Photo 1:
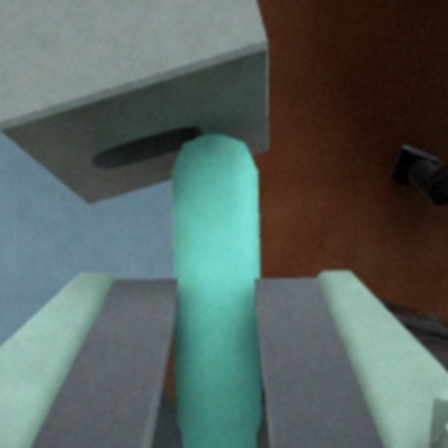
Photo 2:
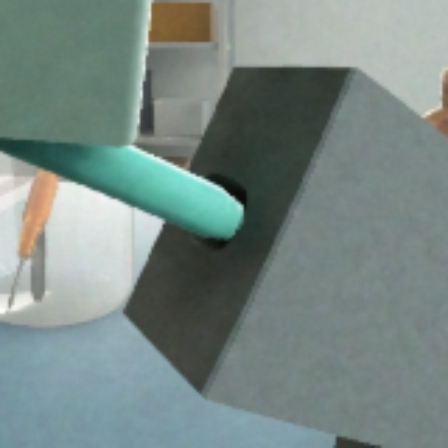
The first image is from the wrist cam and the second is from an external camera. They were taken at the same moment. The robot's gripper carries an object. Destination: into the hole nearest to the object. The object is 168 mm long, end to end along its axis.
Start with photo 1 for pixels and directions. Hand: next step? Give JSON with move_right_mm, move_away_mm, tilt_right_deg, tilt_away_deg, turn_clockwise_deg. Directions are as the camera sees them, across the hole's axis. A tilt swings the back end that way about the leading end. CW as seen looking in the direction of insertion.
{"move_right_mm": -8.2, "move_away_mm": 0.0, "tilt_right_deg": 16, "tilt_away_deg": -1, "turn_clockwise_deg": 0}

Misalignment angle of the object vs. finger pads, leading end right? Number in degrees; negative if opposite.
0
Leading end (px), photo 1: (214, 136)
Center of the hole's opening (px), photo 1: (147, 148)
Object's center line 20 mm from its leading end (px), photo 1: (217, 305)
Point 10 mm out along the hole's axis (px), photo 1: (172, 230)
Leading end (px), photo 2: (237, 223)
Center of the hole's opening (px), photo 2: (213, 211)
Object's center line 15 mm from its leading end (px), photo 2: (120, 170)
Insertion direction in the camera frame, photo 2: [0.86, 0.32, 0.40]
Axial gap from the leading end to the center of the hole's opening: 0.9 mm
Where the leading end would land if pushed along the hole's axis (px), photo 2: (243, 226)
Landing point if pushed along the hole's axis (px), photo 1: (212, 129)
